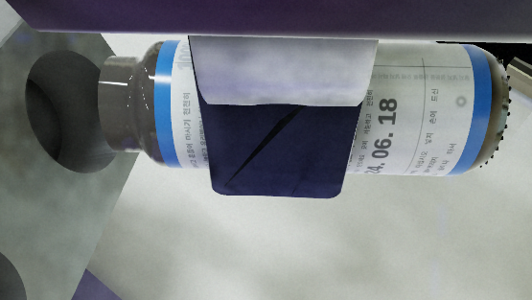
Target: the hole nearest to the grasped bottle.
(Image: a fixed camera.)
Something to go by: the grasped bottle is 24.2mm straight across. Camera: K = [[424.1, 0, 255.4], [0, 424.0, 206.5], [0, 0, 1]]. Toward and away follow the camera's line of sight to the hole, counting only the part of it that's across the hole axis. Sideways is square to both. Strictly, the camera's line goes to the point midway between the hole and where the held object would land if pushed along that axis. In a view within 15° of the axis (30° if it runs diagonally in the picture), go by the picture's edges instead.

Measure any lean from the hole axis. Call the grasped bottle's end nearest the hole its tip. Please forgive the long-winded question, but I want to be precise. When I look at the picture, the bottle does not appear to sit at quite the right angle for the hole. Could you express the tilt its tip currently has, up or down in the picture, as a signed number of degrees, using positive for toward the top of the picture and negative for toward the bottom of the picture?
+12°
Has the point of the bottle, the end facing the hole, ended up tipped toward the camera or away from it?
Toward the camera
